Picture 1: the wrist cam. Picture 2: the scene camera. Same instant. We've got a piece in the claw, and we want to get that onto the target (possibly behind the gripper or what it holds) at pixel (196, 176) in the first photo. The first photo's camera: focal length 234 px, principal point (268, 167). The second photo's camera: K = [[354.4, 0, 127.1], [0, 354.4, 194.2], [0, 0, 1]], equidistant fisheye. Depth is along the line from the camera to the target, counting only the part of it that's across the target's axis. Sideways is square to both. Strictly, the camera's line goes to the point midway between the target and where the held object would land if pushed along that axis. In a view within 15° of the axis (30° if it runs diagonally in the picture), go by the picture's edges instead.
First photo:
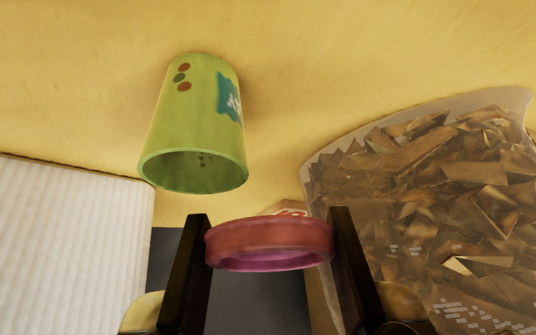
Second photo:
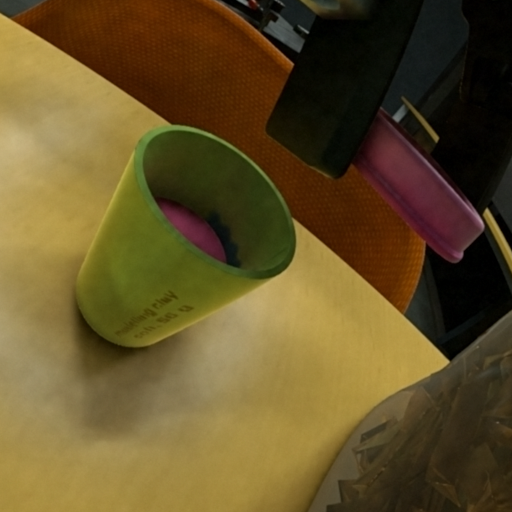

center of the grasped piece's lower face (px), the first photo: (269, 236)
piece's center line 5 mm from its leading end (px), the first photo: (269, 250)
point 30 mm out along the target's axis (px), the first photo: (189, 250)
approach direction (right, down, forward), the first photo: [-0.06, -0.89, 0.45]
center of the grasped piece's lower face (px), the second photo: (391, 176)
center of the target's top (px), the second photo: (224, 191)
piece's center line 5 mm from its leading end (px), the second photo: (405, 160)
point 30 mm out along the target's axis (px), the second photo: (308, 89)
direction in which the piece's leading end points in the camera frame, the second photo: [-0.40, 0.69, 0.61]
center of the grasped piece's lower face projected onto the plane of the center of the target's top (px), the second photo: (315, 244)
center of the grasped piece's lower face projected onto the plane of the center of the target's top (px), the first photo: (265, 175)
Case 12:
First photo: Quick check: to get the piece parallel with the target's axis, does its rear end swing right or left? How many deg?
right, 1°
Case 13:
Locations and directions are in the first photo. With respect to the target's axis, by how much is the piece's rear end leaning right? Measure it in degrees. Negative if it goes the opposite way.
-1
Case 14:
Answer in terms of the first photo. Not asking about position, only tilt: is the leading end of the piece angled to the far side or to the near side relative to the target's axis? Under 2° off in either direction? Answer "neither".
far side
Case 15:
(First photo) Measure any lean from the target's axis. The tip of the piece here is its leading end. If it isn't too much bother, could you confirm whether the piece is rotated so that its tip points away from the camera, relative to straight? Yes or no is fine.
Yes
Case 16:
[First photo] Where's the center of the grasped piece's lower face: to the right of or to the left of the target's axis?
right
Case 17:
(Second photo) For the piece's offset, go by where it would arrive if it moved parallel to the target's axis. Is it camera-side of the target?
No.
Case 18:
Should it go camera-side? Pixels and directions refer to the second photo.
Yes.
